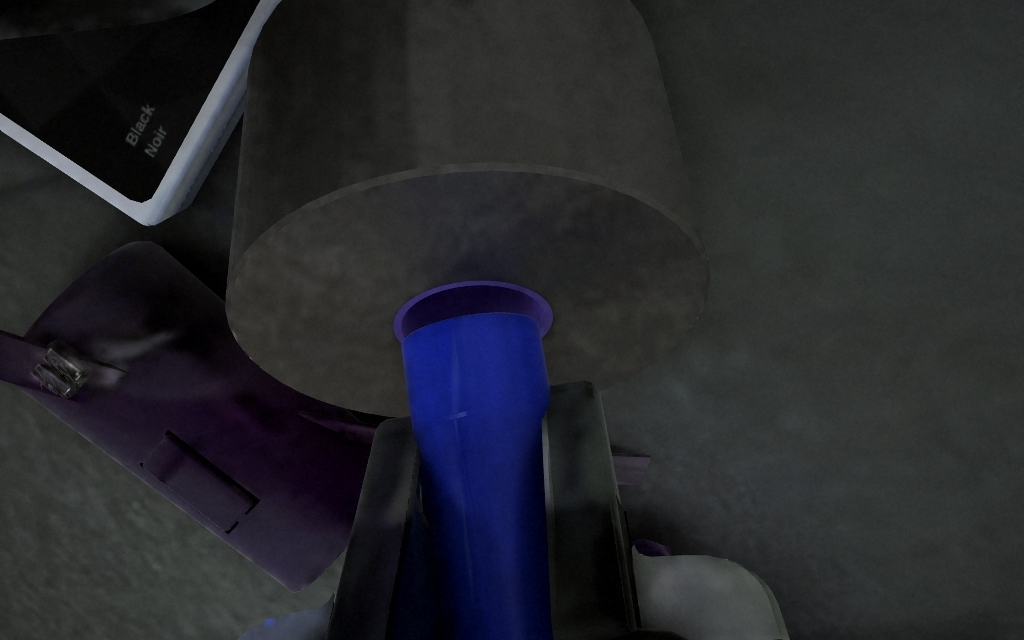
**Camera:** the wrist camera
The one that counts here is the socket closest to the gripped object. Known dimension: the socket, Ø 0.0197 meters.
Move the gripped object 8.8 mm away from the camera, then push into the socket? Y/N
No. Tilt the gripped object's rear end 4.4 degrees left and 13.1 degrees toward the camera, pivoting on its leading end. Then make that move, and slide it straight in.
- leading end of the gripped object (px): (470, 335)
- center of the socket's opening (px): (473, 324)
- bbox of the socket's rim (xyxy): [401, 285, 545, 358]
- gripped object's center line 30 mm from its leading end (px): (509, 587)
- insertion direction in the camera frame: [-0.09, -0.86, 0.51]
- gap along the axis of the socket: 6.6 mm
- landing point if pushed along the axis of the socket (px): (467, 290)
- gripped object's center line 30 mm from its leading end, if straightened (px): (488, 582)
